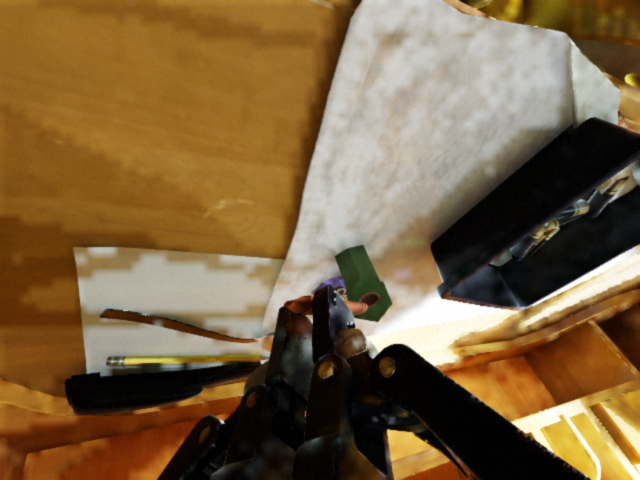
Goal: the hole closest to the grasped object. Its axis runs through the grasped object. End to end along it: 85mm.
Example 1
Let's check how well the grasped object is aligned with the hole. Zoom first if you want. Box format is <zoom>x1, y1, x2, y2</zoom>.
<zoom>310, 250, 410, 350</zoom>
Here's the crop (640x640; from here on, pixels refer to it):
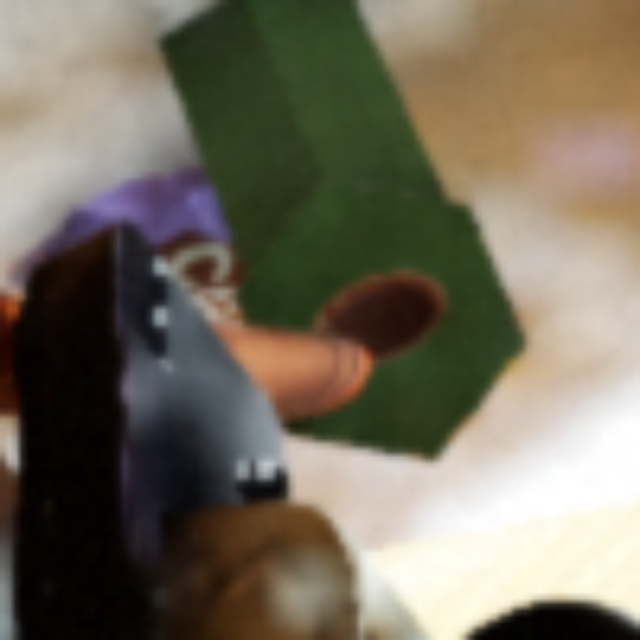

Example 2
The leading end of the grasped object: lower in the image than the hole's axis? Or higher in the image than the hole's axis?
Lower

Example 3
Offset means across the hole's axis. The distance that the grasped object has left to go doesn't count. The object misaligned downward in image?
Yes

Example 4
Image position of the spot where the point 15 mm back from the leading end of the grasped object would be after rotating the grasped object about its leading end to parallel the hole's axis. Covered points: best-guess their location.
(307, 377)

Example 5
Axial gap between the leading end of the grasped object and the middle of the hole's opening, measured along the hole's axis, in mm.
Unclear from nearly end-on: roughly 0 to 18 mm. A side view would help.

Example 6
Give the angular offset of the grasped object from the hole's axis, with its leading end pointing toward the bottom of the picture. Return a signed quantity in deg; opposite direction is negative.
+0.9

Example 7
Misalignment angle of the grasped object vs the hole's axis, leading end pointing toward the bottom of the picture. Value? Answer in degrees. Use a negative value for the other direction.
+0.9

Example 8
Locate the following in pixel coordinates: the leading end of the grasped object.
(316, 378)

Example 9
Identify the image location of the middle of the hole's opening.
(377, 318)

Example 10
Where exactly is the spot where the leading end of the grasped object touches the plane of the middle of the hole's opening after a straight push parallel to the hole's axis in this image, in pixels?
(321, 379)

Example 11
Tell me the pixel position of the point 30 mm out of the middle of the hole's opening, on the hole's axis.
(370, 306)

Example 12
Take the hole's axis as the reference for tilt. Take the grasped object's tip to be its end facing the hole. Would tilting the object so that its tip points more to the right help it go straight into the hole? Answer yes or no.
no

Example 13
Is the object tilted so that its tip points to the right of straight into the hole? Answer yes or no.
yes

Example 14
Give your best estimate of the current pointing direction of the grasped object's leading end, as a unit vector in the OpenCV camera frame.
[0.43, 0.22, 0.87]

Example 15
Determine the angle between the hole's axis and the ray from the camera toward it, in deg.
2.3 deg
